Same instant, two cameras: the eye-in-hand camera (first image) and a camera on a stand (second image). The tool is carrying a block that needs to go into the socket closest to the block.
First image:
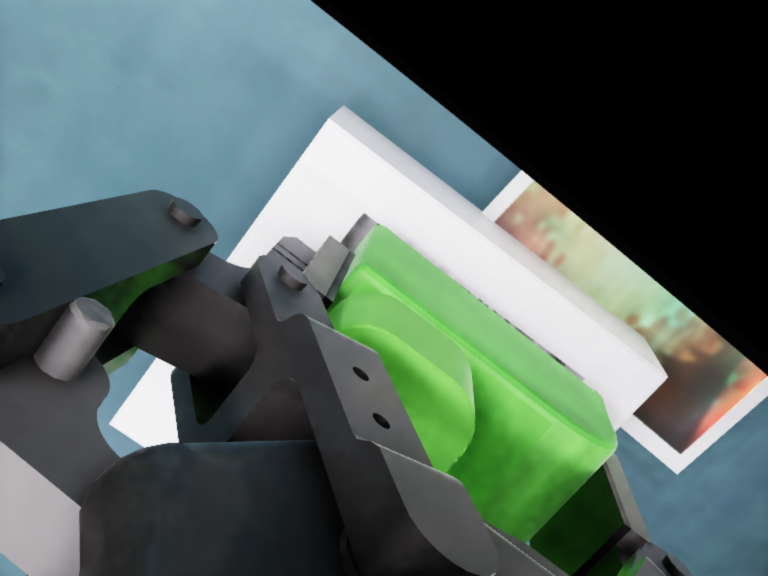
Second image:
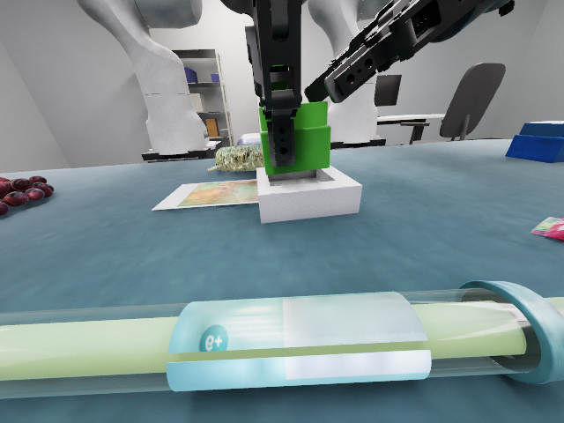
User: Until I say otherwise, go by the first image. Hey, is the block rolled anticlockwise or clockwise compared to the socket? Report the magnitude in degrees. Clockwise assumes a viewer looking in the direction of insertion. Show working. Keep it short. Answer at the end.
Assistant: Across its leading end, its midline runs from (292, 329) to (509, 491)
Matched to the socket, that would run from (291, 330) to (510, 490)
So it's rolled about 1° clockwise
Answer: 1° clockwise
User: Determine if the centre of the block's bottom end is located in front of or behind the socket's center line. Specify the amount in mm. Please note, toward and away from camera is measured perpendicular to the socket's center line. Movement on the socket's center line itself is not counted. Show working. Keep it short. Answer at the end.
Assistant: The first image: leading end at (403, 411), socket at (391, 398)
The second image: leading end at (292, 163), socket at (296, 174)
Let g be the gap along the axis, d the offset away from the first image's camera, and s the offset to the right in the first image
s ≈ 3.0 mm
In the first image it looks 2.6 mm out along the axis: 0.43 g + 0.9 d - 0.02 s = 2.6
In the second image it looks 12.0 mm out along the axis: 0.96 g + 0.18 d + 0.2 s = 12.0
Solving: g = 12.4 mm, d = -3.0 mm
Answer: 3.0 mm in front
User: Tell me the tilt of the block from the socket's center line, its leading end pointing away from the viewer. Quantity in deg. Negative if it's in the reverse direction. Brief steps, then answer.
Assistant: If it were straight, the block would be seen about 27° from end-on
It's seen about 24° from end-on
Its rear end leans 27 - 24 = 3° toward the viewer, so its leading end points away from the viewer
Answer: 3
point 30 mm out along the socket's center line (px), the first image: (382, 460)
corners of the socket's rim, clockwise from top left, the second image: (266, 169), (316, 165), (336, 180), (270, 186)
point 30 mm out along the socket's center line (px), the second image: (296, 146)
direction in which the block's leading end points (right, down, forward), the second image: [0.08, 0.87, 0.48]
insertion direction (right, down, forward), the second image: [0.05, 0.89, 0.45]
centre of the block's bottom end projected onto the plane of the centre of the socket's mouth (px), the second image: (293, 174)
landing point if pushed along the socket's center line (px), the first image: (405, 388)
